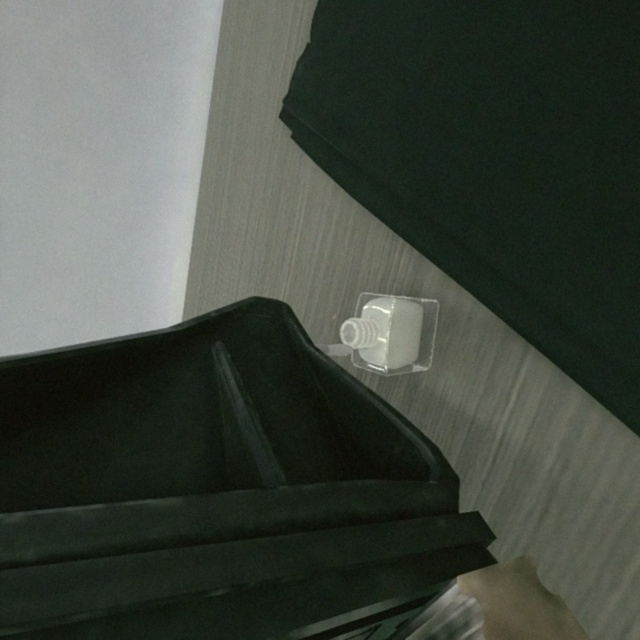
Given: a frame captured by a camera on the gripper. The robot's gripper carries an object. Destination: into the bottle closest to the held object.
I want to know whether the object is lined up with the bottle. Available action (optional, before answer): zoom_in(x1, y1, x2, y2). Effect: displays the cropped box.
zoom_in(290, 300, 390, 400)
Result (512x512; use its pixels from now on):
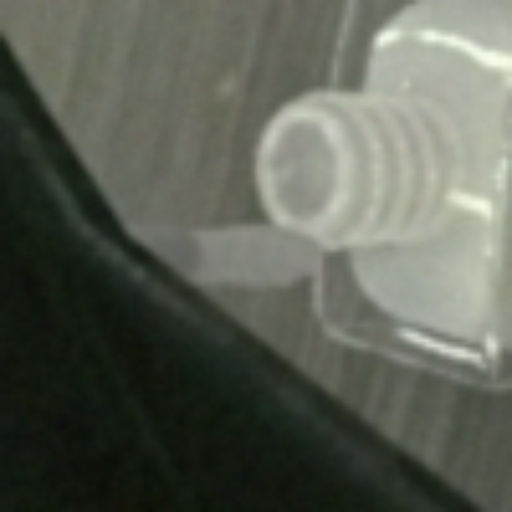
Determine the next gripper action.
Swing the object's rear end 4 degrees toward the viewer, pivoting on its leading end. Move the object 6.2 mm toward the top of the picture and 1.9 mm away from the viewer. Then guide it straight in.
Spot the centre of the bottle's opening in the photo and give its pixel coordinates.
[299, 170]
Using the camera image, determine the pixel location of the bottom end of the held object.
[313, 253]
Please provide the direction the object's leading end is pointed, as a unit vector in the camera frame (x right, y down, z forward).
[0.82, 0.03, 0.57]
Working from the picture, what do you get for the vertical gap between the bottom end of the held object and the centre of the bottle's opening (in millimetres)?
0.8
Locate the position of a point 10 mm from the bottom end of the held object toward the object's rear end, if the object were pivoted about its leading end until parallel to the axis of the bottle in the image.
[210, 259]
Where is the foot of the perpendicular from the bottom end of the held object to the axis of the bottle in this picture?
[292, 170]
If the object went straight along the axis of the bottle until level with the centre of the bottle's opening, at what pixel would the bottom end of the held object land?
[321, 253]
